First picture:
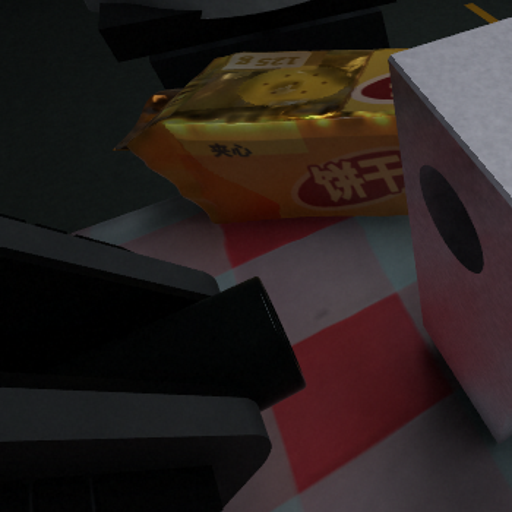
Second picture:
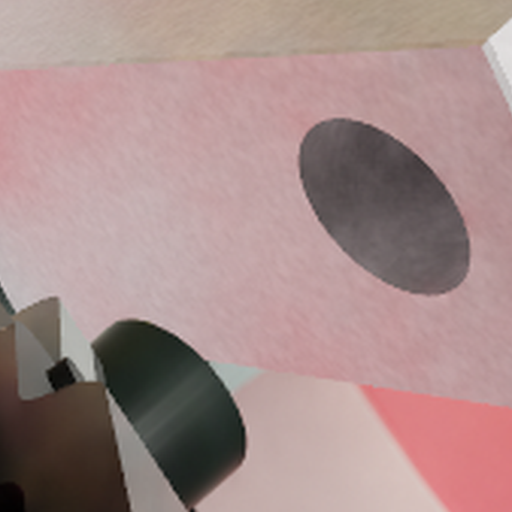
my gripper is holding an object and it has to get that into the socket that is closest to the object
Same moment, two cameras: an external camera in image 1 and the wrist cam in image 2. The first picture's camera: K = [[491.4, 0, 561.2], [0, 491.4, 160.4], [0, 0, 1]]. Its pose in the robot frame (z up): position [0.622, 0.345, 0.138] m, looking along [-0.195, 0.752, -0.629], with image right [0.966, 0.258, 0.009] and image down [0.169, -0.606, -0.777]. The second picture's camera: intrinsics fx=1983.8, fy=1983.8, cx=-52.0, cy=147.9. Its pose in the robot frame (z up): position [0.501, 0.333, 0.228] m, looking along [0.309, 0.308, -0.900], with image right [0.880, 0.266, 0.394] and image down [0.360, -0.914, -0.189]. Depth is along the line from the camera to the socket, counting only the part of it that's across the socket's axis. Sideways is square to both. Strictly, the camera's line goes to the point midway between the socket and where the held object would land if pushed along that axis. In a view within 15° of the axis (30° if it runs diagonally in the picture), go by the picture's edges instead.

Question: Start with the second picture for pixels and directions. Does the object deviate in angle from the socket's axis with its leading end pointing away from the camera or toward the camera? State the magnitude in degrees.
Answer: Away, 4°
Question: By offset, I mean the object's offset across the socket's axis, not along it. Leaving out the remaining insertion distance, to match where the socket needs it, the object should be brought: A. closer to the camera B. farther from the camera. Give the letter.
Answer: A
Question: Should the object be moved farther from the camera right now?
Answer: No
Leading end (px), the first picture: (283, 330)
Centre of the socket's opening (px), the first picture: (449, 220)
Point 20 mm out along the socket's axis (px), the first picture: (321, 287)
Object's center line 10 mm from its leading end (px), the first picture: (195, 373)
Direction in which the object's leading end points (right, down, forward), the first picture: [0.77, -0.35, 0.53]
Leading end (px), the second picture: (174, 395)
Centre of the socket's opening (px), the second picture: (381, 208)
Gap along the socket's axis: 26.3 mm
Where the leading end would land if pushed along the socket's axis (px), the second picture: (369, 222)
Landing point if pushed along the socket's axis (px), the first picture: (455, 236)
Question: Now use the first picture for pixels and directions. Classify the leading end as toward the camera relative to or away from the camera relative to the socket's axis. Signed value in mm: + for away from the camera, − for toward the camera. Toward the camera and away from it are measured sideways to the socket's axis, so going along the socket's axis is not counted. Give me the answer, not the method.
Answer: 1.4
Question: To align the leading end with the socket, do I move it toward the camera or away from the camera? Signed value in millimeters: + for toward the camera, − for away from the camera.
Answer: 1.4
